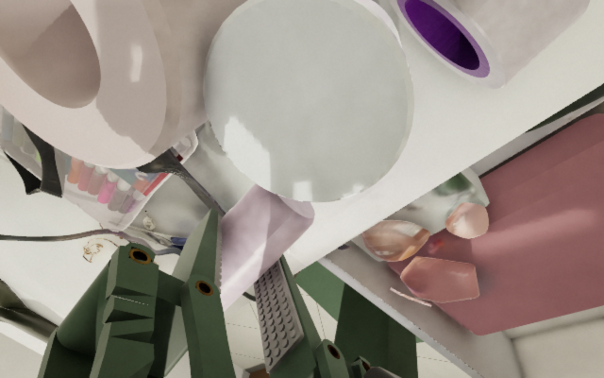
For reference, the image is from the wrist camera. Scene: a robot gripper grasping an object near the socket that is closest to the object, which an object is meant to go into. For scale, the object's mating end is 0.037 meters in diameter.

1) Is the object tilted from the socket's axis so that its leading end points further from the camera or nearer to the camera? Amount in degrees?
5.7 deg further
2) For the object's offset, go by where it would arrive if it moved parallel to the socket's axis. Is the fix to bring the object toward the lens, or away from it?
Toward the lens, 2.0 mm.
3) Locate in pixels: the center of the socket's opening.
(440, 36)
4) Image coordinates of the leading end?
(292, 194)
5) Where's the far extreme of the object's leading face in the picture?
(298, 188)
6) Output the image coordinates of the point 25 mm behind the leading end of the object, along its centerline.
(262, 226)
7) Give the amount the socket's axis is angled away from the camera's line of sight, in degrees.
75.7
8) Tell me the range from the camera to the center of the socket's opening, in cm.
13.6 cm
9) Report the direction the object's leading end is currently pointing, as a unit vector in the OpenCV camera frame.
[0.67, -0.69, -0.28]
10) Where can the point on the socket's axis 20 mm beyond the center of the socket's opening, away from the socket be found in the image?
(401, 78)
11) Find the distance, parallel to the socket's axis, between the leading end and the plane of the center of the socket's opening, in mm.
93.7 mm
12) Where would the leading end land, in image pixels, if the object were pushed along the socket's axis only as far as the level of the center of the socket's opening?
(439, 36)
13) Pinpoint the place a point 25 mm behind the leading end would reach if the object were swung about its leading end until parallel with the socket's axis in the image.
(264, 225)
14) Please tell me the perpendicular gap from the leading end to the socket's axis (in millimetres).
2.0
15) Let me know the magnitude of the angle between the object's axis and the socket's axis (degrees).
5.9
